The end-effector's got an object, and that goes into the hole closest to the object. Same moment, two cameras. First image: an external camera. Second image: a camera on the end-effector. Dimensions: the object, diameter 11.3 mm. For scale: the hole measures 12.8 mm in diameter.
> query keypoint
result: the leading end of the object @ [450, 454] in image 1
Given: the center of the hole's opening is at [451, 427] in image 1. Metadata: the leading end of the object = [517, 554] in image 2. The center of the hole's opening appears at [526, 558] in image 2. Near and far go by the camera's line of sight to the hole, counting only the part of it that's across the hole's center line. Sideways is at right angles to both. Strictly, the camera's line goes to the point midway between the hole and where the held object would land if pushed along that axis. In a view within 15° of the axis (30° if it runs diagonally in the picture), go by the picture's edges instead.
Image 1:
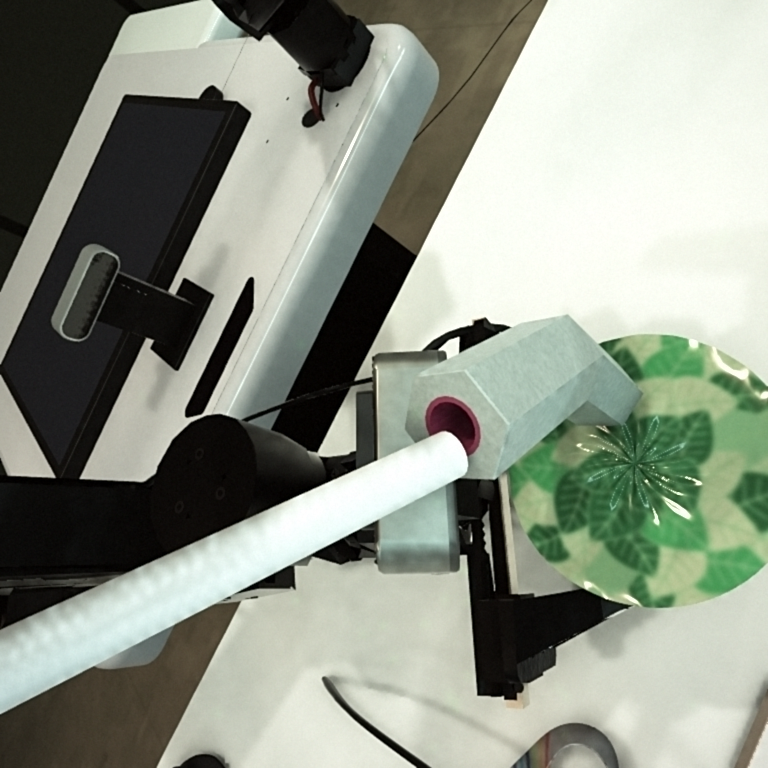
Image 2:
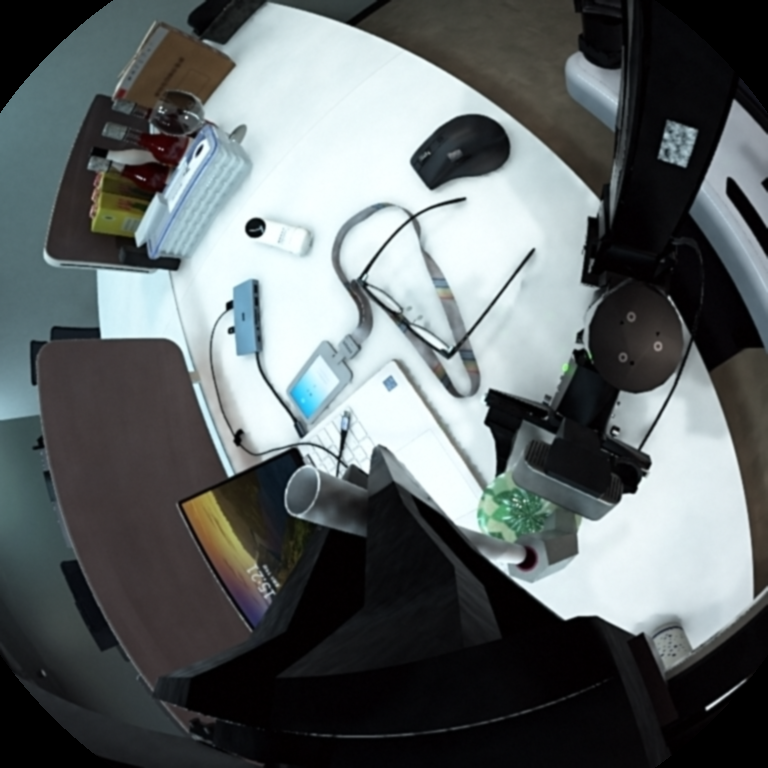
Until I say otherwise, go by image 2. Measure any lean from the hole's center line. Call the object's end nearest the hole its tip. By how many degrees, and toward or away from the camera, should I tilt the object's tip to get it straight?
14 degrees, toward the camera.

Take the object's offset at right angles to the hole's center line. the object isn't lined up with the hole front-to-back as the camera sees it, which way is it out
back, away from the camera

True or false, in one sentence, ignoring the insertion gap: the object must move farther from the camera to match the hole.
False, it must not move farther from the camera.

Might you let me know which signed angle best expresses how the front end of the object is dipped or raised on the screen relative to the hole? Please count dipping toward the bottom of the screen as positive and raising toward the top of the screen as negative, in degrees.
+6°

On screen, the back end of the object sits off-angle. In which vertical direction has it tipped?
Up
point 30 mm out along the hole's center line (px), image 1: [368, 481]
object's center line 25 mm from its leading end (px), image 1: [362, 497]
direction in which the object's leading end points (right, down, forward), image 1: [0.81, -0.30, 0.50]
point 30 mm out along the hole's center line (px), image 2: [500, 565]
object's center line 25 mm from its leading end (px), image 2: [504, 551]
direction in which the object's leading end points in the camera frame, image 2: [0.61, 0.50, 0.62]
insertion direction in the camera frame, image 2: [0.77, 0.30, 0.56]
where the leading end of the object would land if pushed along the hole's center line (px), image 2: [520, 553]
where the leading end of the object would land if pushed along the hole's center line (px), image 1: [460, 447]

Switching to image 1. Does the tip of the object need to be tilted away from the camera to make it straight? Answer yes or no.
yes
